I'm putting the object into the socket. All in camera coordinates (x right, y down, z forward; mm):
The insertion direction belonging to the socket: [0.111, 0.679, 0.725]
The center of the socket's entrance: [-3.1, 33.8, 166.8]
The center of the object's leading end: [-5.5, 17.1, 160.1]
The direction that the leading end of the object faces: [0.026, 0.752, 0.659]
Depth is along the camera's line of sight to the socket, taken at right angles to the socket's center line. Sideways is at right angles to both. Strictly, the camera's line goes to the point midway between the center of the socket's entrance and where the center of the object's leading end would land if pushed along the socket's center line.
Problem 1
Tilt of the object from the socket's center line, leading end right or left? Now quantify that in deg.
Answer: Left, 6°

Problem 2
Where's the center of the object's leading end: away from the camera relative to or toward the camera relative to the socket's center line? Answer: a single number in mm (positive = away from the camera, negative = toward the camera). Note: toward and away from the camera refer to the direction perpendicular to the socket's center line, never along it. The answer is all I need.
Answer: 7.6

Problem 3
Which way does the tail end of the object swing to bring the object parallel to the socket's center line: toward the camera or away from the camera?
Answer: Toward
